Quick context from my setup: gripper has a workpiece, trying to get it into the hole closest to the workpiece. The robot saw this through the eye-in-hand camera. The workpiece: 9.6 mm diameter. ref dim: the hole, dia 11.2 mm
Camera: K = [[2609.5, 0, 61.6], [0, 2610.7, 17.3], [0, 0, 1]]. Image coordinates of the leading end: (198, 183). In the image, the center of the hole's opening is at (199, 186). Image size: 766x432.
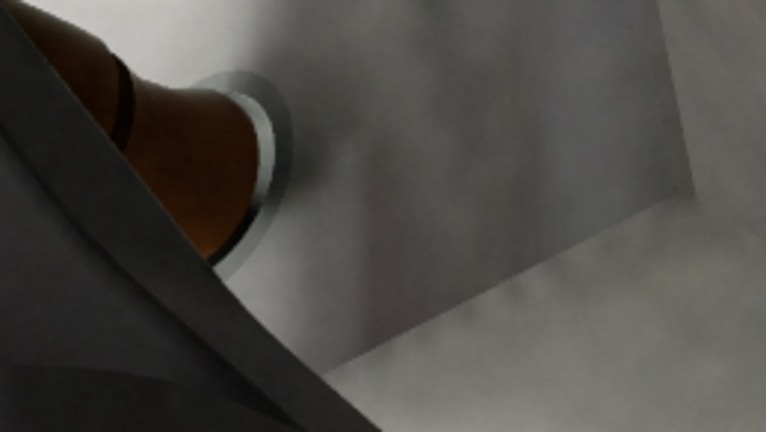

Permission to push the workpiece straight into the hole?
No. Swing the workpiece's rear end 4° up in the image and 4° away from the camera, pivoting on its leading end. Move the workpiece 5 mm away from the camera. Then slide it straight in.
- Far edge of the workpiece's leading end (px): (146, 155)
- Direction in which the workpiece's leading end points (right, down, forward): [0.72, 0.34, 0.60]
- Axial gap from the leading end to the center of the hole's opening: 4 mm
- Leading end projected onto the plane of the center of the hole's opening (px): (252, 212)
